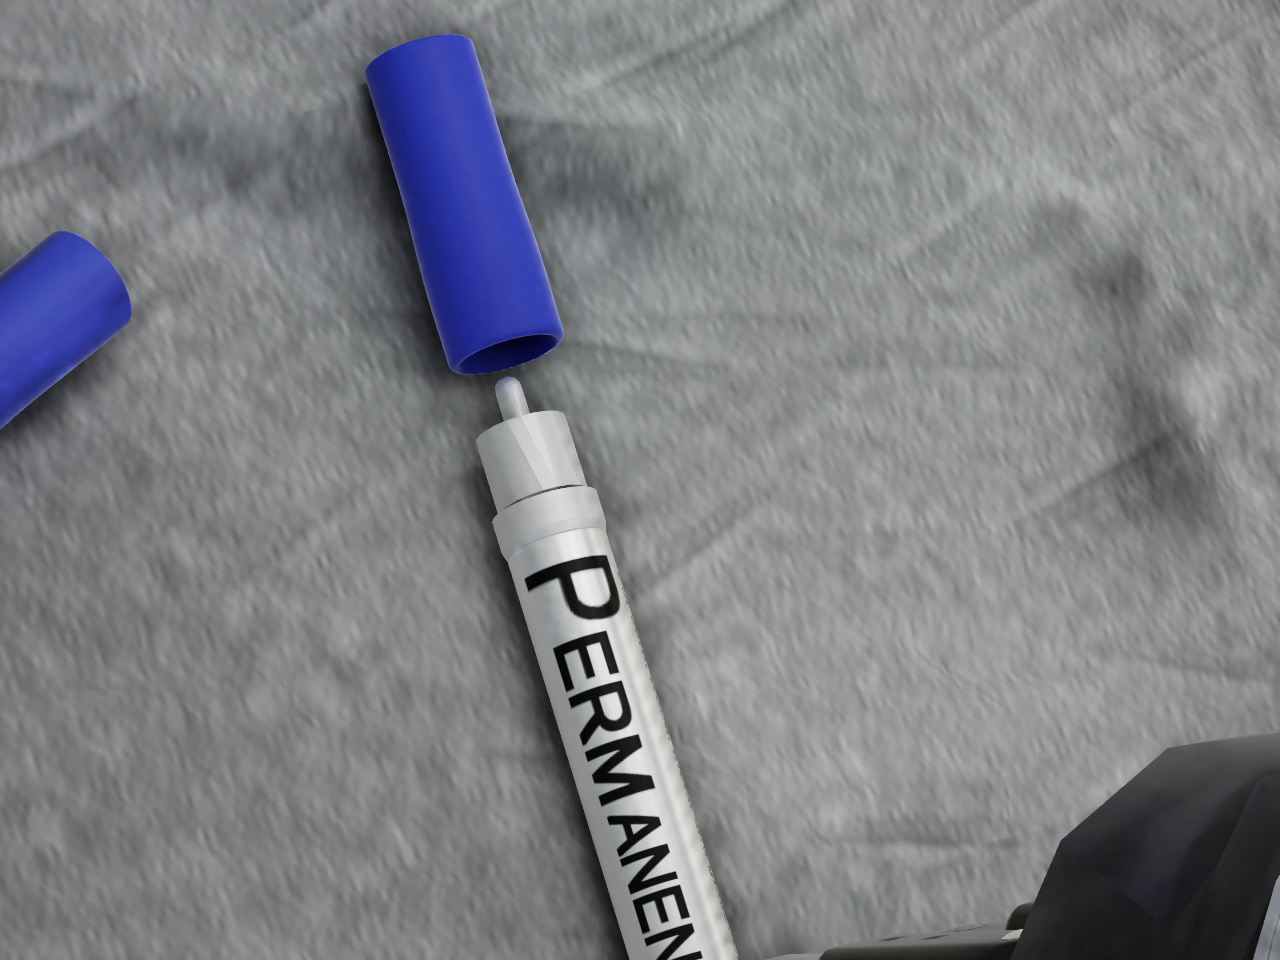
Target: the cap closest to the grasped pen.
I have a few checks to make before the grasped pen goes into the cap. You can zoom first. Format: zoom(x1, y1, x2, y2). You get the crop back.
zoom(320, 310, 800, 790)
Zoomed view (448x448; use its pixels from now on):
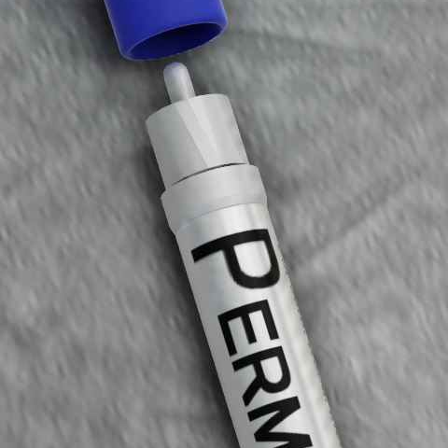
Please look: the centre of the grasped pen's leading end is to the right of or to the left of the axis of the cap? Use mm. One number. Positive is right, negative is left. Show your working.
Leading end at [172, 63], cap at [175, 41]
Gap along the axis ≈ 2.8 mm
Pushed straight in, it lands at [167, 45]
Its miss has a component of 9.0 px left
Scale that way ≈ 6.73 px/mm
Offset = 9.0 / 6.73 = 1.3 mm
=> -1.3
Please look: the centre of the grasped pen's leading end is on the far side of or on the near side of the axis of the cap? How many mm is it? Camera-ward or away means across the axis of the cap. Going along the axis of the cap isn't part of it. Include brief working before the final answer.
Leading end at [172, 63], cap at [175, 41]
Gap along the axis ≈ 2.8 mm
Pushed straight in, it lands at [167, 45]
Its miss has a component of 1.6 px to the far side
Scale that way ≈ 1.77 px/mm
Offset = 1.6 / 1.77 = 0.9 mm
=> Far side, 0.9 mm
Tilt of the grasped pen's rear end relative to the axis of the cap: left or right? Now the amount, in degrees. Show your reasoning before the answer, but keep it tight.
Leading end at [172, 63]
50 mm back along its center line: [269, 377]
If it were straight, that would be at [267, 379]
The difference has a component of 2.6 px right
At about 6.85 px/mm, that's 2.6 / 6.85 = 0.4 mm
Its rear end leans asin(0.4 / 50) = 0° that way
=> 0 degrees
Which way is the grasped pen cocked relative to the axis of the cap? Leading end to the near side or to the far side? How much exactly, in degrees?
Far side, 1 degree
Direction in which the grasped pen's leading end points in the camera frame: [-0.29, -0.92, 0.25]
